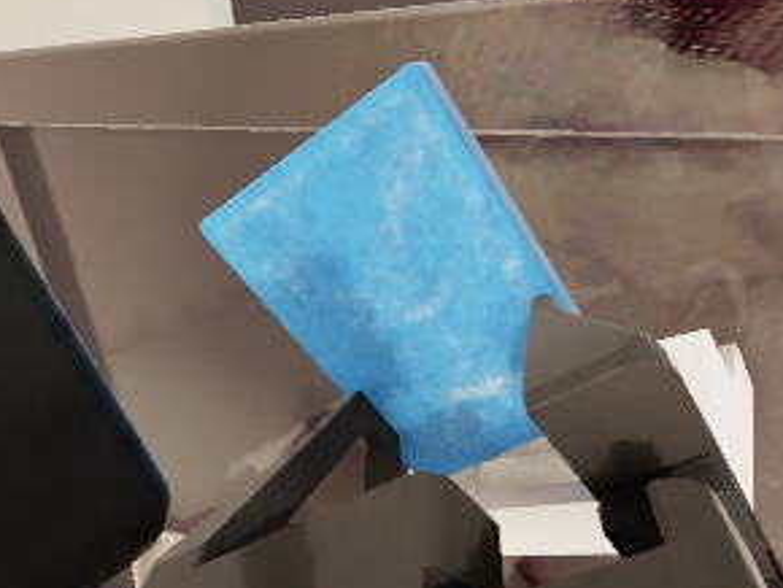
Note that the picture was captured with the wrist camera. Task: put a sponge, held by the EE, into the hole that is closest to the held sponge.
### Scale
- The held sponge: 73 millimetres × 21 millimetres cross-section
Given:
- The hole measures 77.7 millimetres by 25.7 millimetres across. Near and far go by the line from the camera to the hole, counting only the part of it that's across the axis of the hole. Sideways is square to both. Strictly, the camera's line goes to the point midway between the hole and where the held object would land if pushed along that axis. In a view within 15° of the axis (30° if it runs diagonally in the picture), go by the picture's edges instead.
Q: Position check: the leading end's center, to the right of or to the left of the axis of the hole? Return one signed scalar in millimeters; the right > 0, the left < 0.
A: 0.2
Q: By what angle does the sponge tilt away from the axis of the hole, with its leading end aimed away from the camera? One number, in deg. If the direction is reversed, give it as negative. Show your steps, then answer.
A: Leading end at [517, 429]
50 mm back along its center line: [433, 315]
If it were straight, that would be at [432, 322]
The difference has a component of 5.1 px further from the camera
At about 1.31 px/mm, that's 5.1 / 1.31 = 3.9 mm
Its back end leans asin(3.9 / 50) = 4° that way, so its leading end points nearer to the camera
=> -4
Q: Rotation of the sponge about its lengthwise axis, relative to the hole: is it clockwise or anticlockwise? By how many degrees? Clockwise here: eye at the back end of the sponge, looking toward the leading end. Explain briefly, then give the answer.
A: Across its leading end, its midline runs from [430, 467] to [618, 384]
Matched to the hole, that would run from [437, 445] to [620, 408]
So it's rolled about 18° anticlockwise
=> Anticlockwise, 18 degrees
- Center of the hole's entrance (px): [537, 453]
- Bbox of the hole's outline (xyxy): [441, 407, 647, 494]
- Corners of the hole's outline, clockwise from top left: [461, 439], [647, 407], [644, 474], [441, 494]
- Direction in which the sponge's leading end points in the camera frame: [0.54, 0.76, 0.36]
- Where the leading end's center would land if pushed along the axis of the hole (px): [540, 457]
